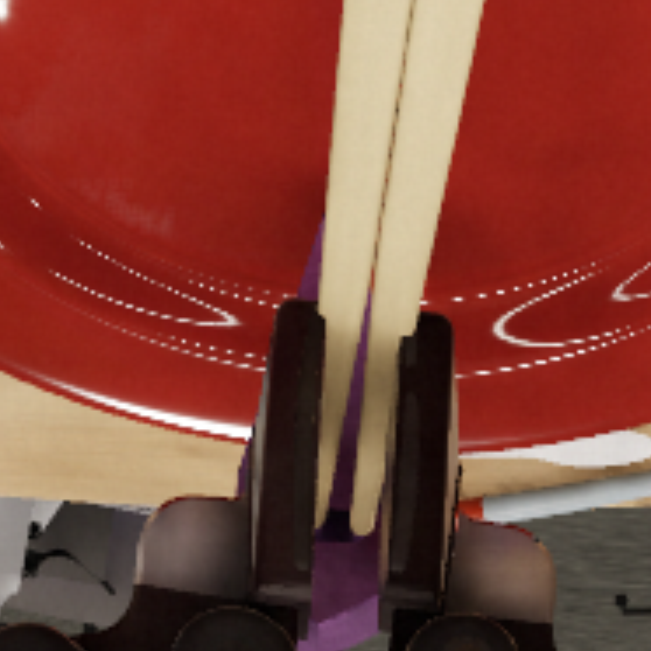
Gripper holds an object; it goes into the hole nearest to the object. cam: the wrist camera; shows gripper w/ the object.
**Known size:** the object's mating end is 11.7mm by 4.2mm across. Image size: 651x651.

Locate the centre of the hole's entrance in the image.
(323, 524)
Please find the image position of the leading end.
(338, 520)
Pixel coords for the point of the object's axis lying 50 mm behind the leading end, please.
(366, 323)
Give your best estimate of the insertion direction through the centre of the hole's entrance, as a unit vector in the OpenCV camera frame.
[-0.11, 0.59, 0.80]
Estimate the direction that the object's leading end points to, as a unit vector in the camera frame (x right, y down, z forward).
[-0.12, 0.72, 0.68]
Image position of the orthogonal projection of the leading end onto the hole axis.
(324, 516)
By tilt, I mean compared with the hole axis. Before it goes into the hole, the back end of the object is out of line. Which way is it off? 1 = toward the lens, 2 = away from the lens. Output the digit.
2
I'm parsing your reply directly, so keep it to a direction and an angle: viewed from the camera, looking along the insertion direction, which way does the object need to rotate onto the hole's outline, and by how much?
counterclockwise 6°
